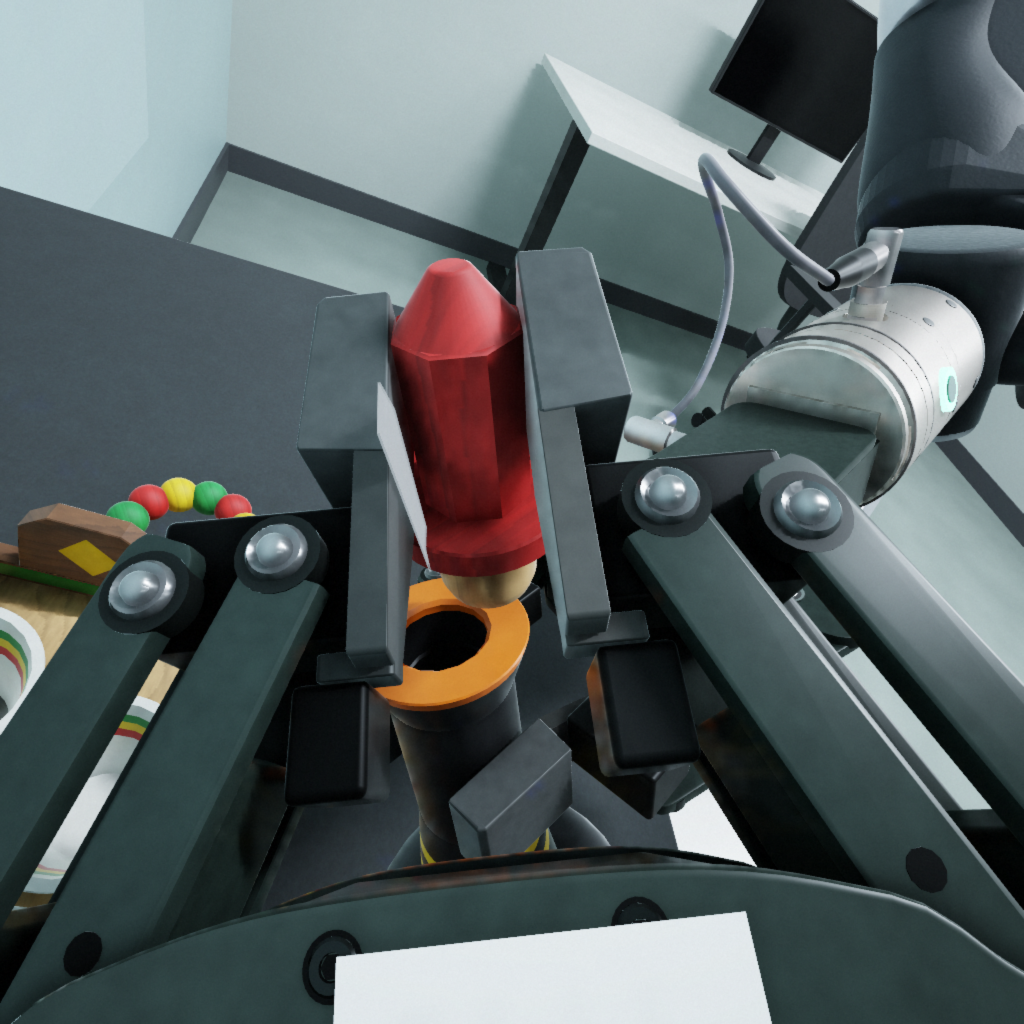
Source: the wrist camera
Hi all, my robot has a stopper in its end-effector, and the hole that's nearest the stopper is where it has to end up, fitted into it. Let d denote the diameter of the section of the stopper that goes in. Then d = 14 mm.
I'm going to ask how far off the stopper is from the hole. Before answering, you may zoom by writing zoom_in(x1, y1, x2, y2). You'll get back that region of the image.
zoom_in(110, 140, 690, 720)
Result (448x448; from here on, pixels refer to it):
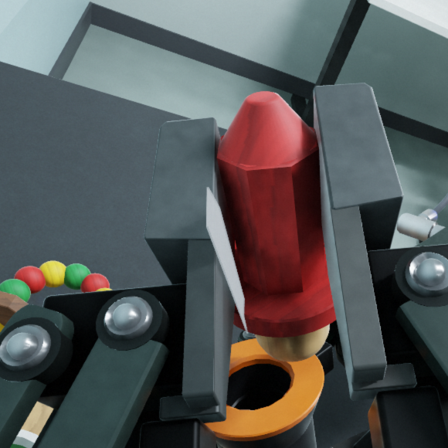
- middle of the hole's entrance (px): (254, 380)
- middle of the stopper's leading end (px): (293, 335)
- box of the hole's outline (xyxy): [217, 356, 291, 407]
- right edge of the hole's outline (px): (291, 372)
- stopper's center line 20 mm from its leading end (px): (282, 256)
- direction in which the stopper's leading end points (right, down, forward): [0.06, 0.71, 0.70]
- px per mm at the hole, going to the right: 5.1
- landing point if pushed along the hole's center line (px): (298, 371)
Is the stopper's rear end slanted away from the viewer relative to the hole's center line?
no
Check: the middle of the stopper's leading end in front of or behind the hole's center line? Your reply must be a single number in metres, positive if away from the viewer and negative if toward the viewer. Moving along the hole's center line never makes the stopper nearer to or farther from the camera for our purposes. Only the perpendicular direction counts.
0.000
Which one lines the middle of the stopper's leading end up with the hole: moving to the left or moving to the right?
left
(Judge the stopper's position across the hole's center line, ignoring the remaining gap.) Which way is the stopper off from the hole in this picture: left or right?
right
